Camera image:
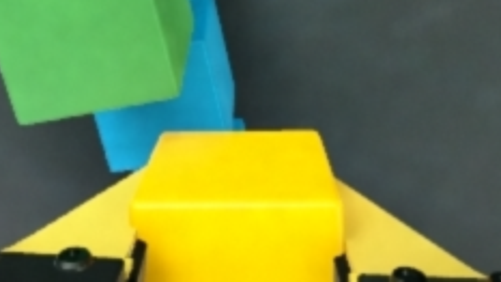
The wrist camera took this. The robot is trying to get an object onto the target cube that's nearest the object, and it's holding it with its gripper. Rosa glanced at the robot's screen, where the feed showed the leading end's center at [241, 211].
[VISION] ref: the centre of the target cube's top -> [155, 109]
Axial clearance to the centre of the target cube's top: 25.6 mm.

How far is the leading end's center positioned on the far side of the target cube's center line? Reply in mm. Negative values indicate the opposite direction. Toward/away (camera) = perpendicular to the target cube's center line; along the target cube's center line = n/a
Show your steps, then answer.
Leading end at [241, 211], target cube at [155, 109]
Gap along the axis ≈ 25.6 mm
Pushed straight on, it lands at [242, 127]
Its miss has a component of 5.9 px further from the camera
Scale that way ≈ 3.83 px/mm
Offset = 5.9 / 3.83 = 1.5 mm
Answer: +1.5
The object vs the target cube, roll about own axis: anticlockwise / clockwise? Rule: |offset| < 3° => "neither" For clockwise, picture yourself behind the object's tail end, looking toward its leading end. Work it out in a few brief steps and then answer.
Across its leading end, its midline runs from [162, 211] to [322, 211]
Matched to the target cube, that would run from [163, 225] to [320, 197]
So it's rolled about 10° clockwise
Answer: clockwise
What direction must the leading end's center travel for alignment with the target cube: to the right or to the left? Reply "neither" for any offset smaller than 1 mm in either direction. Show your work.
Leading end at [241, 211], target cube at [155, 109]
Gap along the axis ≈ 25.6 mm
Pushed straight on, it lands at [242, 127]
Its miss has a component of 88.2 px to the right
Scale that way ≈ 4.32 px/mm
Offset = 88.2 / 4.32 = 20.4 mm
Answer: left
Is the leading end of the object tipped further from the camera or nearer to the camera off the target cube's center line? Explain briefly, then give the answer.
If it were straight, the object would be seen about 41° from end-on
It's seen about 25° from end-on
Its tail end leans 41 - 25 = 16° nearer to the camera, so its leading end points further from the camera
Answer: further
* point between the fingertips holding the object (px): [242, 227]
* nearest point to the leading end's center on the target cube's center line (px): [135, 189]
